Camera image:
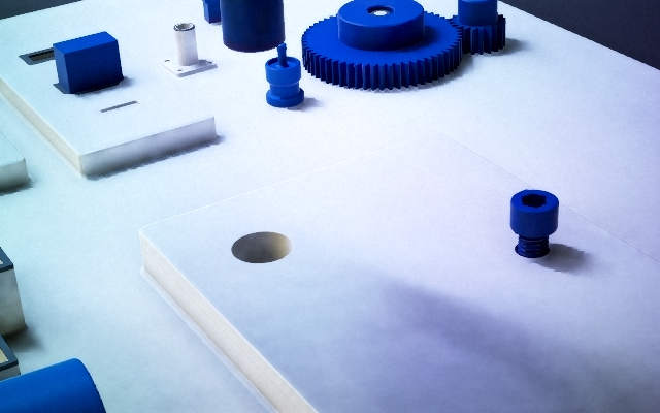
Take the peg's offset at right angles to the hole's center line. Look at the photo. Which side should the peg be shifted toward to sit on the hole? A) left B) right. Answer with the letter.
A

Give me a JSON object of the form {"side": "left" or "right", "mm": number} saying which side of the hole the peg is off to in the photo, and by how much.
{"side": "right", "mm": 2.6}

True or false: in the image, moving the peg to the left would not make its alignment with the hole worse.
True

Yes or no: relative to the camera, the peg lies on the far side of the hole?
Yes
